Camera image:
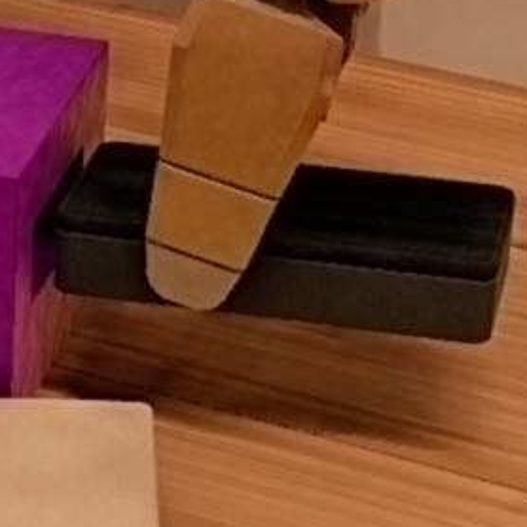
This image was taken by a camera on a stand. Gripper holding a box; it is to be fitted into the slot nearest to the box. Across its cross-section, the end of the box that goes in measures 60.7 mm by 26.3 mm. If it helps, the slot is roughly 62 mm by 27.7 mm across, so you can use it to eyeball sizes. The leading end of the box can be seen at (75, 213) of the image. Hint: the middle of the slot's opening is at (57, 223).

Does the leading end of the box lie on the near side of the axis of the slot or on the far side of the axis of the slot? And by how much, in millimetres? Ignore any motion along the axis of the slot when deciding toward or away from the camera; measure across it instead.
Unclear from this view: probably between 4 mm to the near side and 8 mm to the far side. A closer look or another angle would help.
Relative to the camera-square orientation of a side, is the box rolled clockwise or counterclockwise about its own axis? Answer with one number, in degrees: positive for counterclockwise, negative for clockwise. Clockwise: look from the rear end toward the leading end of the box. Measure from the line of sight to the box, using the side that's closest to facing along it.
24
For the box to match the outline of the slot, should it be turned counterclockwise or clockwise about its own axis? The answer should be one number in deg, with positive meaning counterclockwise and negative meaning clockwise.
1
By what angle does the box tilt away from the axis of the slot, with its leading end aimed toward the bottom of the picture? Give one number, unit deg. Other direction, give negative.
1
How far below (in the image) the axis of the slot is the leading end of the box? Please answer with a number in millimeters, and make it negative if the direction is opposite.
-4
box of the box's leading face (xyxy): [51, 140, 97, 290]
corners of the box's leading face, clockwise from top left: (97, 140), (94, 215), (51, 290), (53, 211)
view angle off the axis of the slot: 78 deg
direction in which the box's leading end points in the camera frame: [-0.97, -0.12, 0.20]
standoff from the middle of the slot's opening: 5 mm
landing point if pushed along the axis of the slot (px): (60, 211)
